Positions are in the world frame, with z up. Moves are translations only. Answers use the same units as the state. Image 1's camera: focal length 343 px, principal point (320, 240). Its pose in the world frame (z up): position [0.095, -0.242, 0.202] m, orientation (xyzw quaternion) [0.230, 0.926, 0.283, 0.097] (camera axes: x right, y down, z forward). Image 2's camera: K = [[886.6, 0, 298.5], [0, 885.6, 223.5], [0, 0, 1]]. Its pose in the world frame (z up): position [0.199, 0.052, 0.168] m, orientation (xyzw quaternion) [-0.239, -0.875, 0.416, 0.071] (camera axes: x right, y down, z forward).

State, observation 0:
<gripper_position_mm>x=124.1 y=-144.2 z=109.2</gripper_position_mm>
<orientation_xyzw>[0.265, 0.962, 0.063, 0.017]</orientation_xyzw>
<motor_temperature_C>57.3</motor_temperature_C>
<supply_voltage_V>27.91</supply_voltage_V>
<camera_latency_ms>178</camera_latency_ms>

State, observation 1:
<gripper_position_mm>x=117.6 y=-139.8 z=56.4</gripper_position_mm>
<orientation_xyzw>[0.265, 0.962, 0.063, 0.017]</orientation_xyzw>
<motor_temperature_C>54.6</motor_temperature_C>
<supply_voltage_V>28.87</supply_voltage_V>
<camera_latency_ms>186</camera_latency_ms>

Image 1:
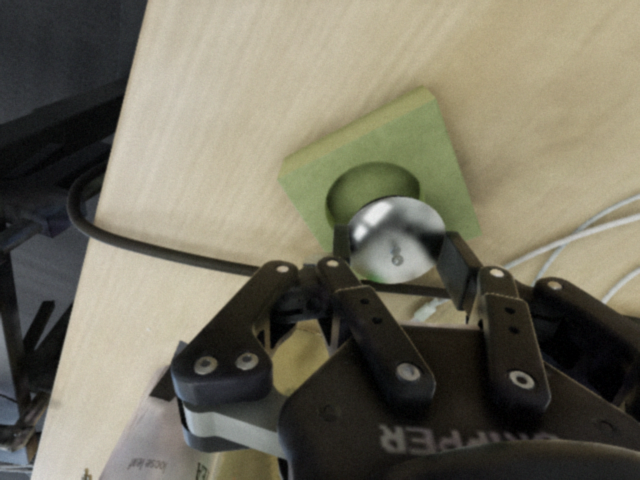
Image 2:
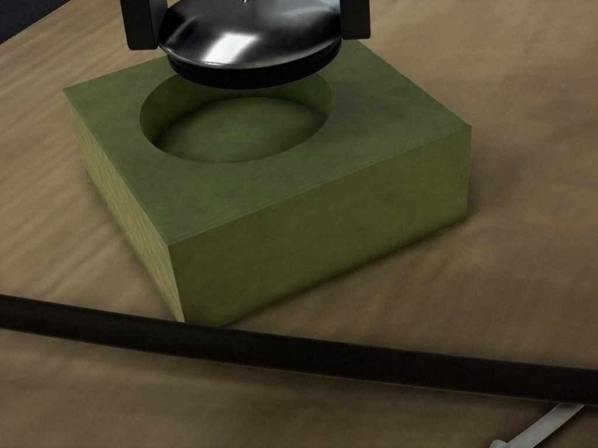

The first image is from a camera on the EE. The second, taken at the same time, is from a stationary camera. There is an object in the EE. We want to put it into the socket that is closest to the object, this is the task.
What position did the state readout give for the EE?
x=117.6 y=-139.8 z=56.4
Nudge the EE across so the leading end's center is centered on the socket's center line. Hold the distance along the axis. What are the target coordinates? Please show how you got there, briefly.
Now at x=117.6 y=-139.8 z=56.4
Move by x=4.6 y=-7.4 z=0.0
x: 117.6 + 4.6 = 122.2
y: -139.8 - 7.4 = -147.2
z: 56.4 + 0.0 = 56.4
Answer: x=122.2 y=-147.2 z=56.4
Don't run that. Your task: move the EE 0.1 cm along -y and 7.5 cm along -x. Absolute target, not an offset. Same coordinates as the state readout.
x=42.6 y=-140.8 z=56.4
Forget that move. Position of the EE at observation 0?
x=124.1 y=-144.2 z=109.2
